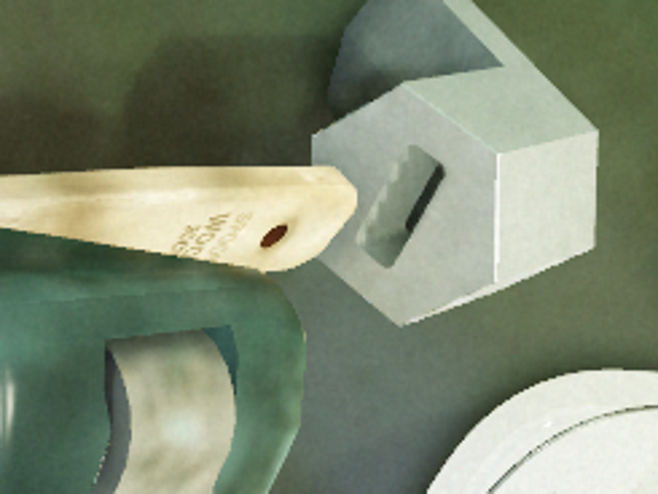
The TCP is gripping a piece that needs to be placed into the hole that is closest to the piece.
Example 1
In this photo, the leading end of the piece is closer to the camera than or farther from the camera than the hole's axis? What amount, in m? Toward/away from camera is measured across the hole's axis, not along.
Farther, 0.0134 m

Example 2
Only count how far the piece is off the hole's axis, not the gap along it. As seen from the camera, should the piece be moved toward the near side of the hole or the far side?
near

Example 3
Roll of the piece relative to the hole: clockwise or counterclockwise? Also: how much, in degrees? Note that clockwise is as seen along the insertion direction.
Clockwise, 8 deg

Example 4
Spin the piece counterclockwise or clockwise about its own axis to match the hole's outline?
Counterclockwise

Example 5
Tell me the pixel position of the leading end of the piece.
(331, 216)

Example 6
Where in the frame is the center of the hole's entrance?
(399, 206)

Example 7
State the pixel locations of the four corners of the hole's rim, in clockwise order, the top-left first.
(408, 138), (448, 169), (389, 272), (352, 241)

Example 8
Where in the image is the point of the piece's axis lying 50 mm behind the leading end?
(154, 228)

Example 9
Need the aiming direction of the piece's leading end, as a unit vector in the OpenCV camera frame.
[0.69, -0.02, 0.72]

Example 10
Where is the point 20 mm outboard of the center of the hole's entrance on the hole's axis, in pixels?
(337, 222)

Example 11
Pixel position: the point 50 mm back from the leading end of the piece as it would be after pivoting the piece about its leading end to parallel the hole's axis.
(158, 260)

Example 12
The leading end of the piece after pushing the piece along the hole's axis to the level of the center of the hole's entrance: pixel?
(338, 214)

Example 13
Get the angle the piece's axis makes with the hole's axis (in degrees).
6 deg
